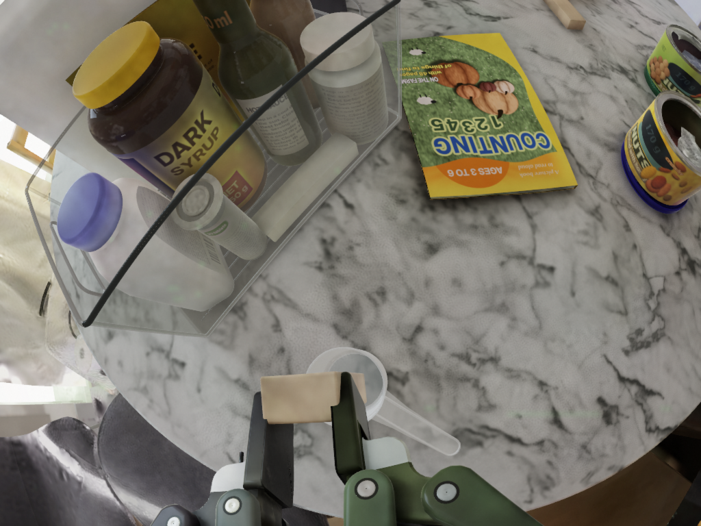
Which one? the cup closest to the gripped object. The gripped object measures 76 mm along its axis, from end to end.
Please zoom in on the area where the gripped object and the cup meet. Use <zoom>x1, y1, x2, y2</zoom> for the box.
<zoom>260, 310, 430, 480</zoom>
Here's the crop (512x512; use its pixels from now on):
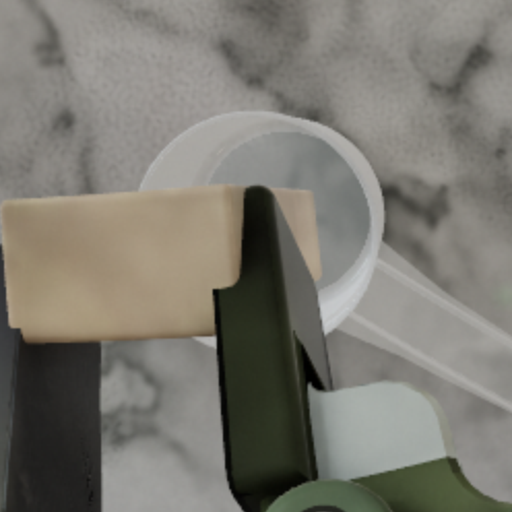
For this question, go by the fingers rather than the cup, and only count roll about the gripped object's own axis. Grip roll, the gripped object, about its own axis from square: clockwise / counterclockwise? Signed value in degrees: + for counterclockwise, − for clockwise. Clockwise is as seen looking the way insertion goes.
-8
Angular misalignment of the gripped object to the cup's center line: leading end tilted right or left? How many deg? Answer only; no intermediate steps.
0°
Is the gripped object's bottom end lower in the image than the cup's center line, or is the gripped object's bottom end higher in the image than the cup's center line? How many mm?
Higher, 0.7 mm
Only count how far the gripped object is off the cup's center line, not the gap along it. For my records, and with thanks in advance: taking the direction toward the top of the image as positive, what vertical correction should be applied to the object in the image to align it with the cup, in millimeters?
-0.7 mm
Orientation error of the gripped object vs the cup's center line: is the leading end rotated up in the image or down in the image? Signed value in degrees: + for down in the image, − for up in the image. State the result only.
+4
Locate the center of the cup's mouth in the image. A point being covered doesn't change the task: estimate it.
(252, 234)
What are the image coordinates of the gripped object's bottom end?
(245, 241)
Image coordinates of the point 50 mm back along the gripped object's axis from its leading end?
(176, 255)
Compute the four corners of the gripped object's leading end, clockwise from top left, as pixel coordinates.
(170, 203), (313, 189), (322, 278), (178, 290)
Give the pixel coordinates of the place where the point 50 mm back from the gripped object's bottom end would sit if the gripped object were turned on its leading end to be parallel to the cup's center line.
(176, 282)
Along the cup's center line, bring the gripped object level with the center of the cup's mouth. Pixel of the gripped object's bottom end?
(262, 231)
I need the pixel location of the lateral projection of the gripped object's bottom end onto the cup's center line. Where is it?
(235, 244)
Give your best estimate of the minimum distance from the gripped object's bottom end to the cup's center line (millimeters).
1.9 mm
